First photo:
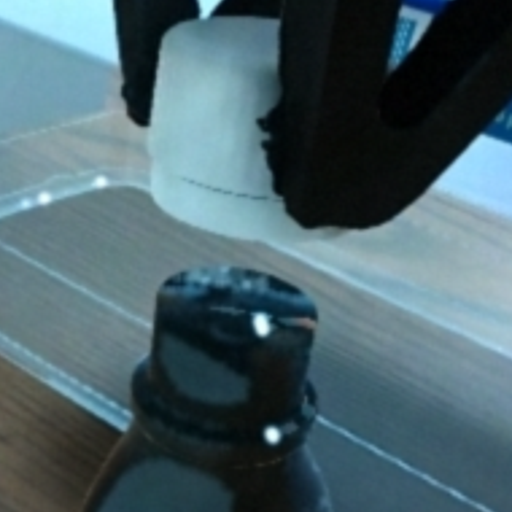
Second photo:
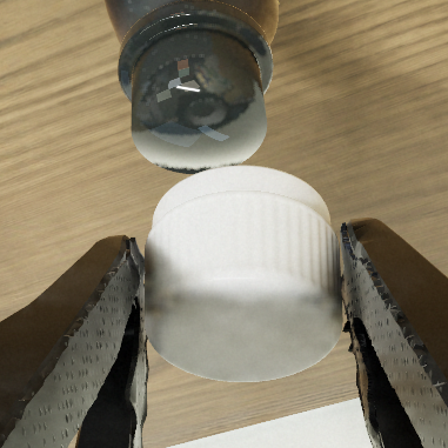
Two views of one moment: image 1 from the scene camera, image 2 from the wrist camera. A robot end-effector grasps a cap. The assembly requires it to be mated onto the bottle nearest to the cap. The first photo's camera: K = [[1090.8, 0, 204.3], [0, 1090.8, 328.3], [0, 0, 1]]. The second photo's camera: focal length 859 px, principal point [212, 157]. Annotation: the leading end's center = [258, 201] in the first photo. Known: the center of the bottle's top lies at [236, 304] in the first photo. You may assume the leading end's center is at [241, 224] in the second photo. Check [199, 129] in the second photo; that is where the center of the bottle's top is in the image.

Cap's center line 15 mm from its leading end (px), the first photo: [273, 90]
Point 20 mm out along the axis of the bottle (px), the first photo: [254, 179]
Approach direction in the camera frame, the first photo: [-0.11, 0.85, 0.51]
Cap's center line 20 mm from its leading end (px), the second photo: [243, 329]
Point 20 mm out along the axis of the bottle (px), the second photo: [204, 218]
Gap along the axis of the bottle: 19.6 mm
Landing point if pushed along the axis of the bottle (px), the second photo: [232, 137]
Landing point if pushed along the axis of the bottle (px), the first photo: [240, 327]
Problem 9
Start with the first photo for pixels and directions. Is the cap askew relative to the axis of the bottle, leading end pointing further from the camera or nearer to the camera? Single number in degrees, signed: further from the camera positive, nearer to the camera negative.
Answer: -4
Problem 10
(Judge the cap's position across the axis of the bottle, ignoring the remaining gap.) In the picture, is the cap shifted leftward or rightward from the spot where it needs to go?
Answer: It's shifted rightward.
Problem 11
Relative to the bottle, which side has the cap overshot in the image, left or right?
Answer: Right
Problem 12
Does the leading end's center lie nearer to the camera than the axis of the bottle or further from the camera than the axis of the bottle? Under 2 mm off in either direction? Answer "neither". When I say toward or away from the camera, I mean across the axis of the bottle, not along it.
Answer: Nearer
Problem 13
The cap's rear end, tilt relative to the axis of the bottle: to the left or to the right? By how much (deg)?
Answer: Left, 1 degree
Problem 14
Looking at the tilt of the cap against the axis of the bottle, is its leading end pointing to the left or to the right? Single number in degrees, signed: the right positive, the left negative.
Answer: +1
